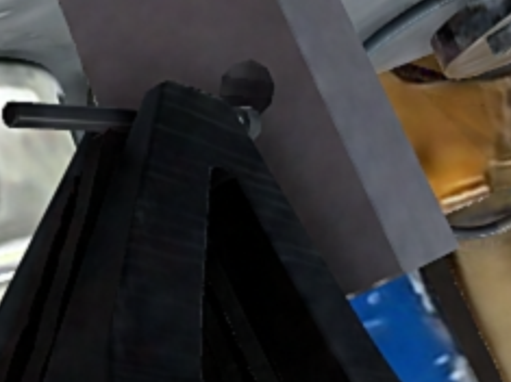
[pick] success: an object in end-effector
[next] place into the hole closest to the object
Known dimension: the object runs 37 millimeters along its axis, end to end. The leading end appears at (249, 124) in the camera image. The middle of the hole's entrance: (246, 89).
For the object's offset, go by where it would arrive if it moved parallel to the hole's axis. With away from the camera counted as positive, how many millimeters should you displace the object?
2 mm
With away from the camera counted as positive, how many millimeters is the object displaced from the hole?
-2 mm
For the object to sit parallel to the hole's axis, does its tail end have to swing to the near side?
Yes
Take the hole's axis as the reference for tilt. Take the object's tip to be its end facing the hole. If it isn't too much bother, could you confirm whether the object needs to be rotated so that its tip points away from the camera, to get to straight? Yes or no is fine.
Yes
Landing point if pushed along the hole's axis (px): (257, 124)
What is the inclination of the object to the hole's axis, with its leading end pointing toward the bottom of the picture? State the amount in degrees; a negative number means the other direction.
-1
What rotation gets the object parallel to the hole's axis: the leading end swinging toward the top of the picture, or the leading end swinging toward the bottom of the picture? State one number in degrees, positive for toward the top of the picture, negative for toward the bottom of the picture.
-1
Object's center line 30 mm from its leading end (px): (63, 117)
